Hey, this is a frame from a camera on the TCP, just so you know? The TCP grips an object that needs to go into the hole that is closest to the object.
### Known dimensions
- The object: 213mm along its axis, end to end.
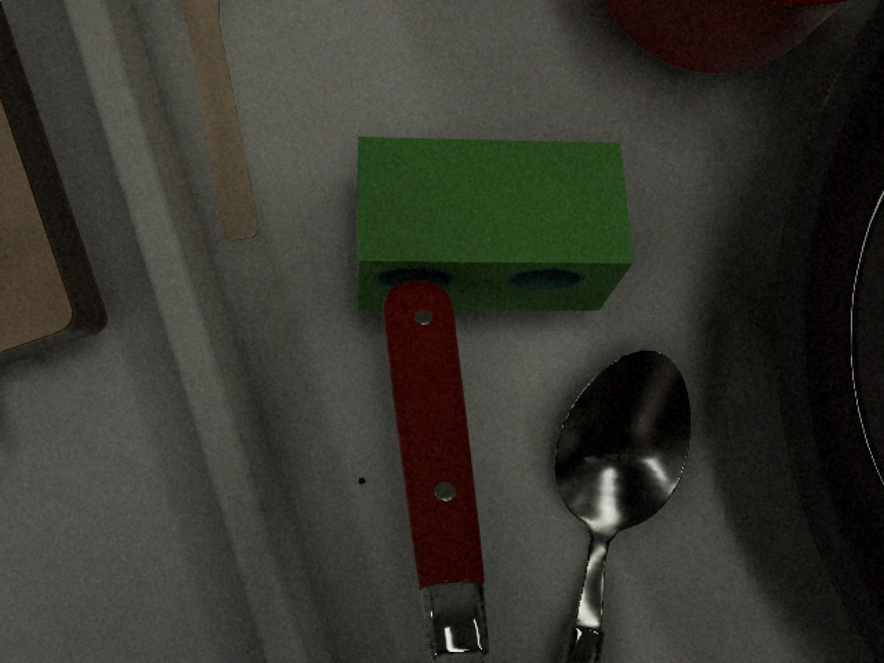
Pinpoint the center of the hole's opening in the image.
(414, 278)
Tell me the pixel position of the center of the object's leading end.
(414, 284)
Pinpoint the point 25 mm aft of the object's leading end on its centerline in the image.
(423, 356)
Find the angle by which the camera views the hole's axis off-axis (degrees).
66 degrees
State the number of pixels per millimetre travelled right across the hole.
3.6
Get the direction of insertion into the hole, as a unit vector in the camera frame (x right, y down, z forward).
[-0.04, -0.94, 0.34]
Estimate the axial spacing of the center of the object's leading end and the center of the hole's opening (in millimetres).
3 mm
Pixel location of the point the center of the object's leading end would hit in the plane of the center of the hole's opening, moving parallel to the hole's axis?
(414, 272)
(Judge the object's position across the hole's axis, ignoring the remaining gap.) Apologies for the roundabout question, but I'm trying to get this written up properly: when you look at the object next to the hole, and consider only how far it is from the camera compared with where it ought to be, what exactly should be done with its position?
Move it farther from the camera
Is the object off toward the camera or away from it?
toward
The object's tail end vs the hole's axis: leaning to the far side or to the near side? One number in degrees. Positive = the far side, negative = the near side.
-19
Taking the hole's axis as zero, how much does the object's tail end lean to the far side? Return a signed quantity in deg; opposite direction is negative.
-19
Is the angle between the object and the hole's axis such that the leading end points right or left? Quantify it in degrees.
left, 4 degrees
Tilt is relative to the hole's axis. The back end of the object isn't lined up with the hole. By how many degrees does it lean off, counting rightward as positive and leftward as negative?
+4°
